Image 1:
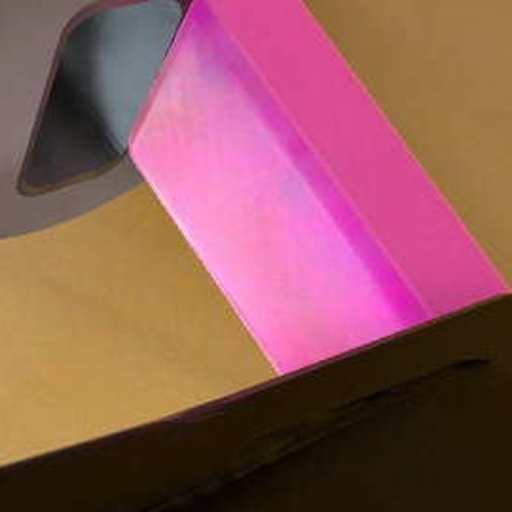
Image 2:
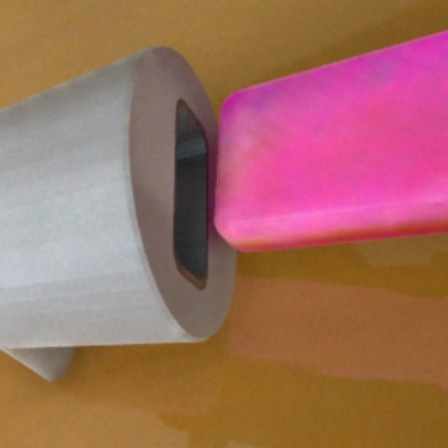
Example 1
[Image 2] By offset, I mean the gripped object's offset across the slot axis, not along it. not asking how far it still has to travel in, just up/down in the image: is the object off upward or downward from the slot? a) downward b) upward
b
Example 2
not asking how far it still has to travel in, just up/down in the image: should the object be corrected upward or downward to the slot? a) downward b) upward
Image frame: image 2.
a
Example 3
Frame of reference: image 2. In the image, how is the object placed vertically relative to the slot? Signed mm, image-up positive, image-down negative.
+1.7 mm
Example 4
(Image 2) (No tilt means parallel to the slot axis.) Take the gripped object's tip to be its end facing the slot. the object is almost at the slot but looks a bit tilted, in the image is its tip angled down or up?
its tip is angled up.
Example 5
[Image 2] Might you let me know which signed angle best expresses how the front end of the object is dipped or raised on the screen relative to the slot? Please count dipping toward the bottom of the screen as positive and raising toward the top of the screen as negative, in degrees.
-2°
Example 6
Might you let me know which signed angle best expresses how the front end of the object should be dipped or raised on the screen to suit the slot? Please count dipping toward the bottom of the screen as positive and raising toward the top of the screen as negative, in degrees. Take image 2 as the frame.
+2°
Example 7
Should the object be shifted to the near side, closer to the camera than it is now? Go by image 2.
Yes
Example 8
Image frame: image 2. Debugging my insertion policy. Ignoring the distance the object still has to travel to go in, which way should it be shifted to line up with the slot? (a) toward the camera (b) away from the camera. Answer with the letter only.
a
